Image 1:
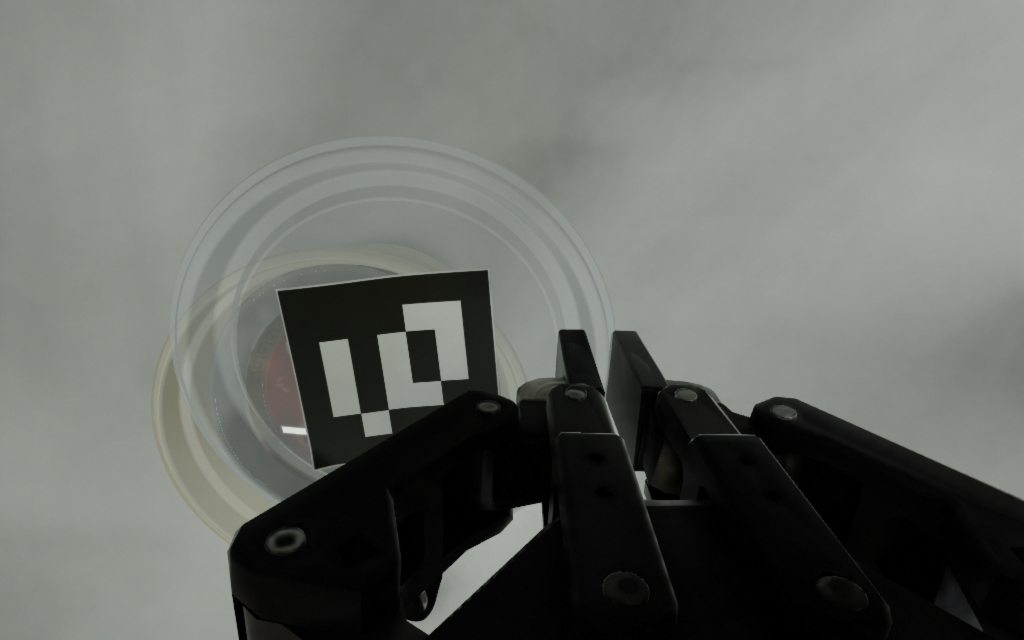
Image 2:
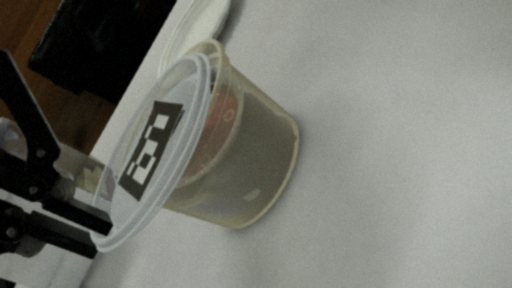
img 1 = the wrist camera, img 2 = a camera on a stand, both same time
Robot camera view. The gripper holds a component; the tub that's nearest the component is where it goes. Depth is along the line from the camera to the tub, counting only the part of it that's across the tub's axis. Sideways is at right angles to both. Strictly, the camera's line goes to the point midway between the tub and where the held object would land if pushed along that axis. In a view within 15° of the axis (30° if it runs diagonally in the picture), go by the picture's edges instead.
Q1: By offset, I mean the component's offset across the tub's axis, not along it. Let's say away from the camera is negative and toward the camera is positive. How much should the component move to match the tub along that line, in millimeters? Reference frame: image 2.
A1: -27.4 mm

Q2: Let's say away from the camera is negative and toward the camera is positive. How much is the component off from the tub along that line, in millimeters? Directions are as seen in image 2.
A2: +27.4 mm

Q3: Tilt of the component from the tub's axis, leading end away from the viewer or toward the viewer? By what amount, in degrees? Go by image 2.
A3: toward, 1°

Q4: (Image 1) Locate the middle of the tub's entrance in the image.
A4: (345, 435)

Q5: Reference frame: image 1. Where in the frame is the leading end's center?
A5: (401, 353)

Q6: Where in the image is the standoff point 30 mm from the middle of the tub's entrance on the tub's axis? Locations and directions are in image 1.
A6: (320, 495)

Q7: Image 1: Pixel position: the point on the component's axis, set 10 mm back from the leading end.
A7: (396, 368)

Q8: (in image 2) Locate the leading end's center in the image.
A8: (158, 153)

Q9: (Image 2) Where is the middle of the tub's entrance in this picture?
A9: (164, 119)

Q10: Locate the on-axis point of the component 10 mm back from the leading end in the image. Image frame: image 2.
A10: (142, 145)

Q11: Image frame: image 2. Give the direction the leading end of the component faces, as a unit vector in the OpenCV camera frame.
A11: [0.78, 0.44, 0.44]

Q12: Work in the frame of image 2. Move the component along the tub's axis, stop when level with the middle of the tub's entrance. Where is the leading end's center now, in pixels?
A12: (162, 155)

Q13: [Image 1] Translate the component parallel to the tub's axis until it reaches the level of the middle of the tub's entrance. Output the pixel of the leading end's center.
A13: (402, 350)

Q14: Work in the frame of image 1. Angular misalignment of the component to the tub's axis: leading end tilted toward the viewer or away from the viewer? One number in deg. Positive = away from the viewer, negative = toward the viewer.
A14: -1
